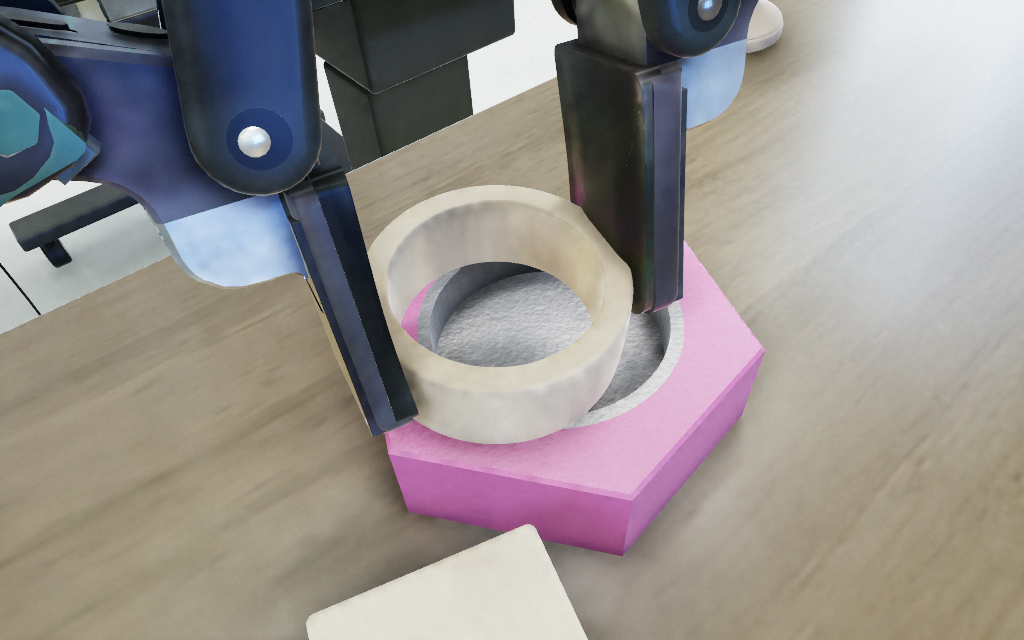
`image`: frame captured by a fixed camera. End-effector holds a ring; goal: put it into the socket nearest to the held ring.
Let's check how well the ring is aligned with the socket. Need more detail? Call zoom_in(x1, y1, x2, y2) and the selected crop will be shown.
zoom_in(150, 70, 720, 640)
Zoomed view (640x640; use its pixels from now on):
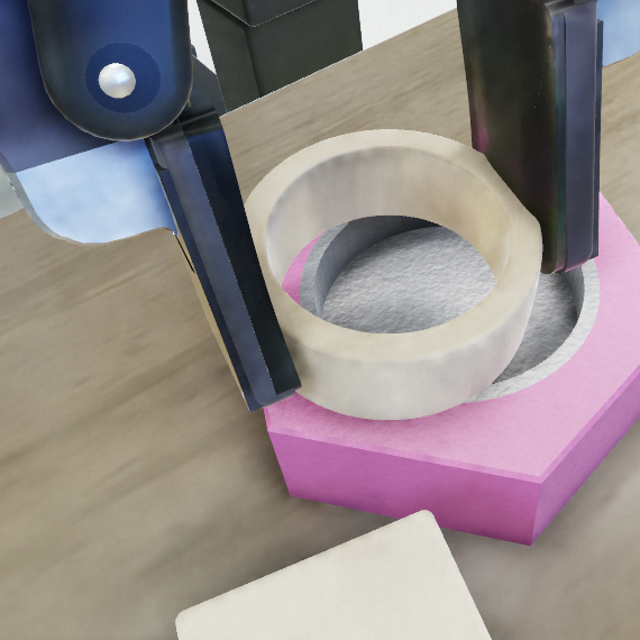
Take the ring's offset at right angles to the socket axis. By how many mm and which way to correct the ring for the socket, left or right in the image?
9.2 mm right
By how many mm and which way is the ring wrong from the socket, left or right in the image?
9.2 mm left
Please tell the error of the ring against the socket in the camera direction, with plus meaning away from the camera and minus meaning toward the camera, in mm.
-8.5 mm
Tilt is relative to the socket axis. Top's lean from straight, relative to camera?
5° toward the camera.
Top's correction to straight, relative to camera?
5° away from the camera.
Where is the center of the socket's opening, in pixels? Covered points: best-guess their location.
(447, 277)
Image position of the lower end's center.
(389, 297)
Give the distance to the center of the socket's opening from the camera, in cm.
12.1 cm
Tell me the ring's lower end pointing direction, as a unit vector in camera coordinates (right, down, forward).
[-0.01, 0.61, 0.79]
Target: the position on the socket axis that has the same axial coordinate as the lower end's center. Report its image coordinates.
(447, 253)
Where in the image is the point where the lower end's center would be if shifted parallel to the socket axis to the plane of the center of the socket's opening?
(391, 321)
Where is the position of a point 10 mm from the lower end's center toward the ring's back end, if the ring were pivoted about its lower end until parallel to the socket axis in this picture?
(384, 249)
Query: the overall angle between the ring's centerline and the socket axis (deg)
6°
